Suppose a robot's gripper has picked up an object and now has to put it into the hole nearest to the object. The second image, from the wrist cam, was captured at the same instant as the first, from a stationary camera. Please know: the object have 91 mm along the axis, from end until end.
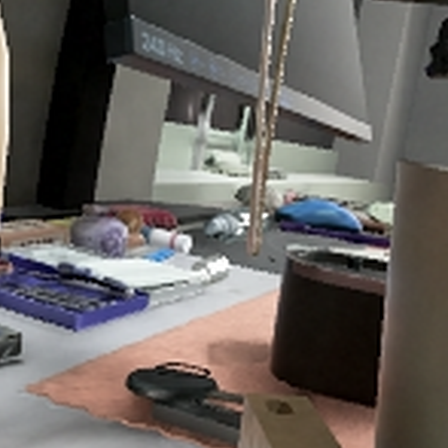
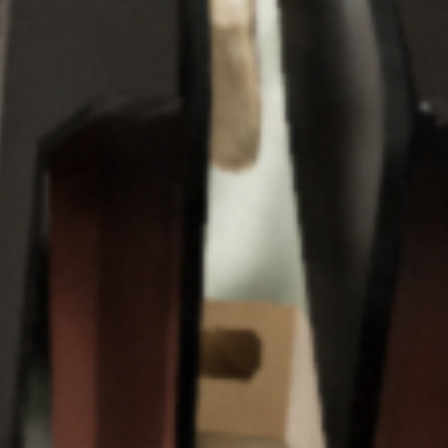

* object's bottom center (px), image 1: (253, 255)
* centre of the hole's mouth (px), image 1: (278, 407)
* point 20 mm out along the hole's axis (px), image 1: (292, 311)
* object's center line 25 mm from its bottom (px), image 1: (263, 133)
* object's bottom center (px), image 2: (231, 164)
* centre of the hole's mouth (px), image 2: (228, 353)
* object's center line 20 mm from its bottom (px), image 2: (230, 63)
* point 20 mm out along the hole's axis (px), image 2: (176, 277)
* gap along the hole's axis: 28.6 mm
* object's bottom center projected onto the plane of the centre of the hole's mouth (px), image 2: (299, 282)
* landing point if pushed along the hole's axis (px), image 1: (234, 391)

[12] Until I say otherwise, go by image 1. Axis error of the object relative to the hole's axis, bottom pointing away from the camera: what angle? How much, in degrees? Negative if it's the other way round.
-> -14

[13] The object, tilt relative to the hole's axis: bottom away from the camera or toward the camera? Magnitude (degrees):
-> 14 degrees toward

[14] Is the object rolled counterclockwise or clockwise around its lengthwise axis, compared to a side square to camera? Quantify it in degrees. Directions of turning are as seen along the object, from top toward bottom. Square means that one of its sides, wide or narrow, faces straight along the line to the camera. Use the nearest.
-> Hard to tell from this view: probably between 17 degrees clockwise and 29 degrees counterclockwise. A closer look or another angle would help.

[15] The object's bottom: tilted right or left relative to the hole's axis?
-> right

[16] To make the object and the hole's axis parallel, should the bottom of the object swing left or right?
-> left

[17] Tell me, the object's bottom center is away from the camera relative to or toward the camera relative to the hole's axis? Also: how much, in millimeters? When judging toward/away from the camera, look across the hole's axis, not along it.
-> 5.3 mm away

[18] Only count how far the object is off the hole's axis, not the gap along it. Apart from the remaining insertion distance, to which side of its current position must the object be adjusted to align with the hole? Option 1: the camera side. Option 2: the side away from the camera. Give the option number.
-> 1

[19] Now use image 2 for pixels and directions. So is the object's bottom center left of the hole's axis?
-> no

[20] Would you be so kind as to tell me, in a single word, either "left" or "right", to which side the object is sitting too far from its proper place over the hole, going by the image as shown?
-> right
